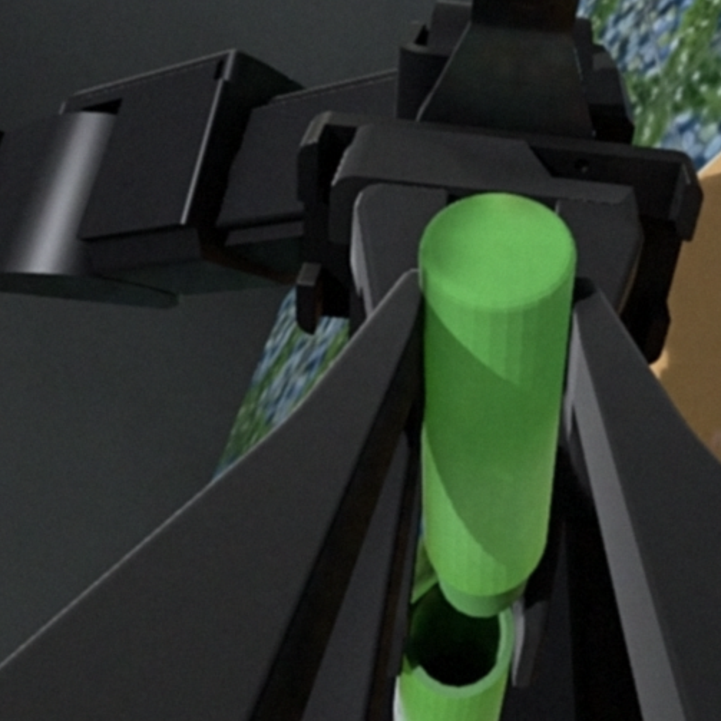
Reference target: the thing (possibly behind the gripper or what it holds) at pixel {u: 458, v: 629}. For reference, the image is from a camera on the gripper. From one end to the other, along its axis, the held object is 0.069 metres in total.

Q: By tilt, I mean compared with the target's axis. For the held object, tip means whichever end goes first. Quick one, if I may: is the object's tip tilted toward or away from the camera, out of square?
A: Away
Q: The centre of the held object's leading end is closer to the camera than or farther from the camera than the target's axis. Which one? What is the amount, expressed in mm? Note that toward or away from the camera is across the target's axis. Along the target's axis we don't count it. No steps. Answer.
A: 0 mm
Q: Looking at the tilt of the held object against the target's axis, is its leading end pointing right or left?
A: right
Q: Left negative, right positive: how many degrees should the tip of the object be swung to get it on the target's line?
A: -4°
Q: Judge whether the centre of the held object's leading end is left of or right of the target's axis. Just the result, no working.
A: right
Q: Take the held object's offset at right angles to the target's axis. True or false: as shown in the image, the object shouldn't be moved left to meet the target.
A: False
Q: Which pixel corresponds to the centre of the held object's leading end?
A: [483, 564]
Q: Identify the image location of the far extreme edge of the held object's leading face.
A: [491, 516]
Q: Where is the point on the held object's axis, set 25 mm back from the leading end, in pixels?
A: [488, 466]
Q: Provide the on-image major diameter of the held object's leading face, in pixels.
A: 102
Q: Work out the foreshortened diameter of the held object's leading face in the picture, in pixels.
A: 92
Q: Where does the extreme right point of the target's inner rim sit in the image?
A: [506, 639]
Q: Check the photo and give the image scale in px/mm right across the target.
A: 5.9
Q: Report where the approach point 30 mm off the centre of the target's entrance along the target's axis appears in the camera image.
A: [477, 513]
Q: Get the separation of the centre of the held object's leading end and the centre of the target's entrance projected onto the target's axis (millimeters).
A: 18
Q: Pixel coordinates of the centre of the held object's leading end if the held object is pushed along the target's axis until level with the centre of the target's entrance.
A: [472, 629]
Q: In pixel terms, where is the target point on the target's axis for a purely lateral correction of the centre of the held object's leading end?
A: [469, 564]
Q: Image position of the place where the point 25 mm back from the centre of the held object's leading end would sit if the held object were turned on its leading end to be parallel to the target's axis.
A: [501, 457]
